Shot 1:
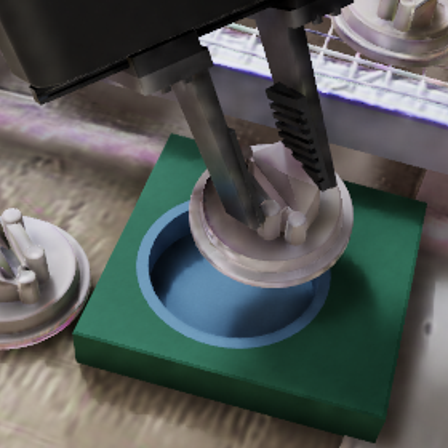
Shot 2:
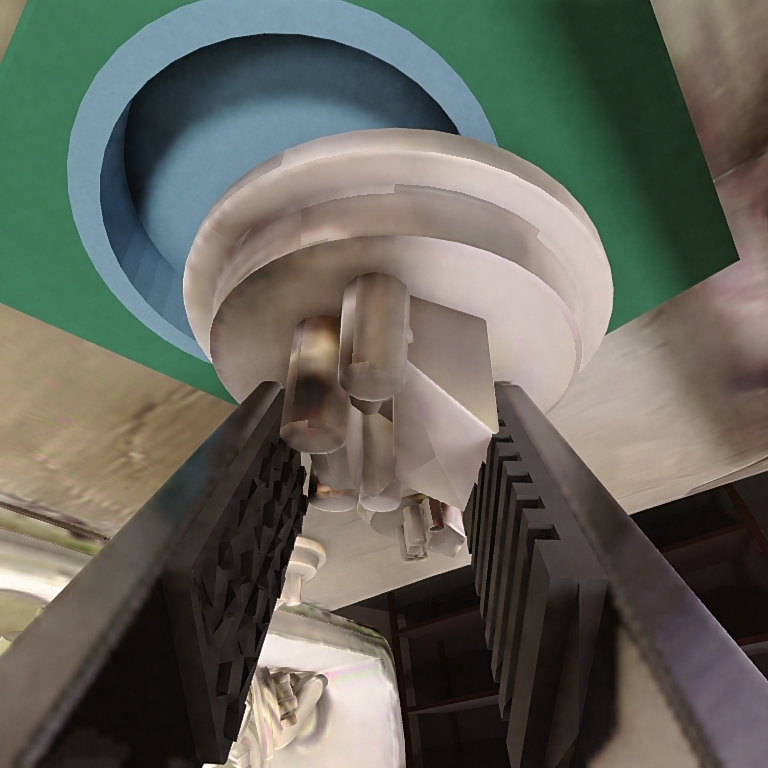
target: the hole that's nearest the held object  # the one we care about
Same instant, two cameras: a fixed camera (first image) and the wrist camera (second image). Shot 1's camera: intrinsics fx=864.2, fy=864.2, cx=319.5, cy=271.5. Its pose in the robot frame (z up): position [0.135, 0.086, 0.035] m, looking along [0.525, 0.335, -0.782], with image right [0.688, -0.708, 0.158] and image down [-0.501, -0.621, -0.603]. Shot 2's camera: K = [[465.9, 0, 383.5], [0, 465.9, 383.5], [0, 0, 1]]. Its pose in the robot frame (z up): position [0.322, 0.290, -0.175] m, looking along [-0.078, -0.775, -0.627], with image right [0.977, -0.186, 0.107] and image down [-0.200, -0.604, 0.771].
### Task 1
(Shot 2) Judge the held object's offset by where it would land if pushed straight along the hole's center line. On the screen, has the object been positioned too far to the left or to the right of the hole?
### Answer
It has been positioned too far to the right.
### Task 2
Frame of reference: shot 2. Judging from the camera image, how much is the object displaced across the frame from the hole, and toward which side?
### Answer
16 mm toward the right
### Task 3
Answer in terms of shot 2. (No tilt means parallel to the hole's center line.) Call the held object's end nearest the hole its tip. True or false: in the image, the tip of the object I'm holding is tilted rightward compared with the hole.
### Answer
True
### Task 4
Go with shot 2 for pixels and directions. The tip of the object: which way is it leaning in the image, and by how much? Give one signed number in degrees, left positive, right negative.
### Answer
-8°
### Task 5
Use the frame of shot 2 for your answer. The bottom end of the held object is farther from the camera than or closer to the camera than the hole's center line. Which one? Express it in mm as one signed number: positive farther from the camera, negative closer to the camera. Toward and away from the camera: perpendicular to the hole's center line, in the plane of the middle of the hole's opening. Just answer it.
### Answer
0
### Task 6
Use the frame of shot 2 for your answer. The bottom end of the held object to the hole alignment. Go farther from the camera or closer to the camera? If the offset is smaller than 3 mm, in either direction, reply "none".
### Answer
none
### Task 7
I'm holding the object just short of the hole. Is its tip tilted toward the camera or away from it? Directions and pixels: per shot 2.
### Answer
Toward the camera.
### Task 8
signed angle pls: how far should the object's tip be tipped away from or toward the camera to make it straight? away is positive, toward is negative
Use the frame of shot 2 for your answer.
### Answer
+5°
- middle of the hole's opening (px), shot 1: (235, 266)
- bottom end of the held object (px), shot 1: (271, 216)
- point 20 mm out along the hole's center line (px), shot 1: (239, 236)
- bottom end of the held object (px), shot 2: (395, 323)
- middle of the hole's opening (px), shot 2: (304, 251)
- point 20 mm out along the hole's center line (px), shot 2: (304, 319)
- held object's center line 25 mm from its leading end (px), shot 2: (390, 456)
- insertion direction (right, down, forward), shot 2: [-0.11, -0.77, 0.63]
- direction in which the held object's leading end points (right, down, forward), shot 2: [0.04, -0.83, 0.56]
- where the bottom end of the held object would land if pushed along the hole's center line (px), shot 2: (381, 244)
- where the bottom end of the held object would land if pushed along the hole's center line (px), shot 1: (265, 251)
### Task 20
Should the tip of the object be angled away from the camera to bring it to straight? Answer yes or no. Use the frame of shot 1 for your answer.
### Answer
no
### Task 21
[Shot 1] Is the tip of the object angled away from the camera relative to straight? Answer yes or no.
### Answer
yes
